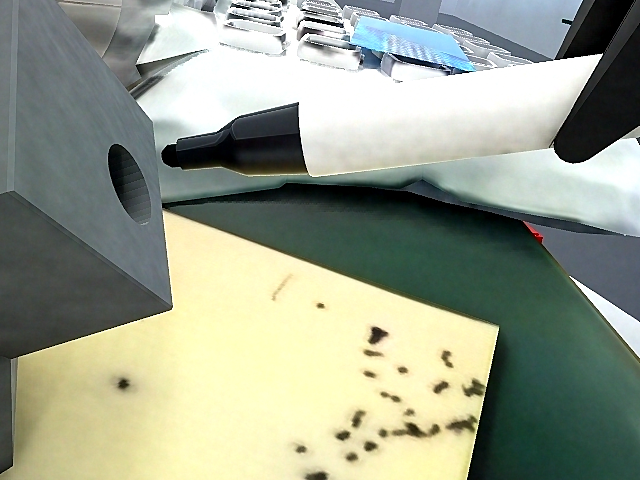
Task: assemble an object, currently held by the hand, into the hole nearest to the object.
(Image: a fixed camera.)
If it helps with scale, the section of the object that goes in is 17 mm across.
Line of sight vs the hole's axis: 69°

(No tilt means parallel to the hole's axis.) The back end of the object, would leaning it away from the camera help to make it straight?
Yes
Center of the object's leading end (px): x=161, y=157
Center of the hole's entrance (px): x=130, y=184
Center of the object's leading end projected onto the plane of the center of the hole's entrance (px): x=126, y=169
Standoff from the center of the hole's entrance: 0.86 cm
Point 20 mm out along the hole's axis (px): x=214, y=156
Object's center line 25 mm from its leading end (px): x=271, y=142

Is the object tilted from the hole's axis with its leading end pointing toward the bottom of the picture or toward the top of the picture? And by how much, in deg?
Up, 10°

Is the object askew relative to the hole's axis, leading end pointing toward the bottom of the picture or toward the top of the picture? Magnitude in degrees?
Up, 10°

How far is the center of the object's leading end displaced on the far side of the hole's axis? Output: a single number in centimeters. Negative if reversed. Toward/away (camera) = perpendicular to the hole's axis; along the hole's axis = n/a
+0.10
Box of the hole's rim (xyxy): [107, 143, 151, 225]
